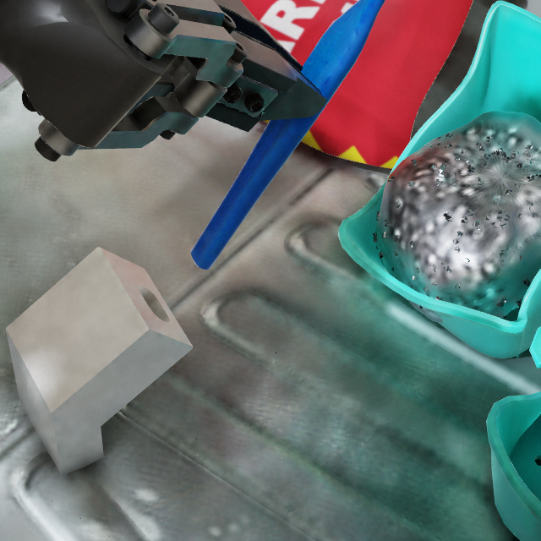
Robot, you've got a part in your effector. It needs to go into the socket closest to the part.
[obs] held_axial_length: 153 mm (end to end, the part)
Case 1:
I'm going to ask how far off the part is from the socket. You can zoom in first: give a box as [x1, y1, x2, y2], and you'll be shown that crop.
[100, 230, 290, 420]
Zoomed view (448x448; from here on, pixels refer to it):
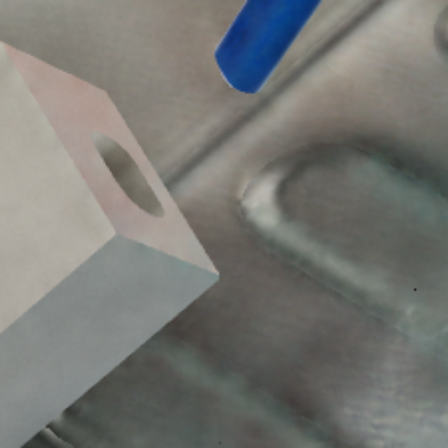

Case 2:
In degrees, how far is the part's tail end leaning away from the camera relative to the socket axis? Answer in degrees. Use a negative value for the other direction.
-24

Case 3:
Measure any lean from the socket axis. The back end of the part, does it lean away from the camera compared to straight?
No

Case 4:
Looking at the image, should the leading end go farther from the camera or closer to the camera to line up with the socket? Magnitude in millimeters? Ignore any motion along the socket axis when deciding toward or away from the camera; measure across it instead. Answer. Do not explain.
Farther, 0.4 mm

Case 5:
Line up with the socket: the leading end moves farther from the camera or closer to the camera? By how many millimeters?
Farther, 0.4 mm

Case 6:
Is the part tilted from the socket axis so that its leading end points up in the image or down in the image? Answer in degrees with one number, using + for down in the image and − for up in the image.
13

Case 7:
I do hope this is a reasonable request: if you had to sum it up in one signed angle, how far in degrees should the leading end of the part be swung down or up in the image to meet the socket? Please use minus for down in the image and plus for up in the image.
+13°

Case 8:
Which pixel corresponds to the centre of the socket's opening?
(127, 174)

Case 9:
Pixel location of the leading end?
(233, 77)

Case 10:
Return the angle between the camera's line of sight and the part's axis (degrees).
53°

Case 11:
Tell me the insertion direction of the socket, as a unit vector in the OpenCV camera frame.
[-0.75, 0.63, 0.20]

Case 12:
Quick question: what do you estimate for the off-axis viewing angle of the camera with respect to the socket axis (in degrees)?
74°

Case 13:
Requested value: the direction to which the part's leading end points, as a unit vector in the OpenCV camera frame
[-0.46, 0.67, 0.58]

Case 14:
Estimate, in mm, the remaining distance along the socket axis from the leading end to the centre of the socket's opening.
21.0 mm

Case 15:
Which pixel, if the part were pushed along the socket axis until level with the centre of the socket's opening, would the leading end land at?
(123, 171)
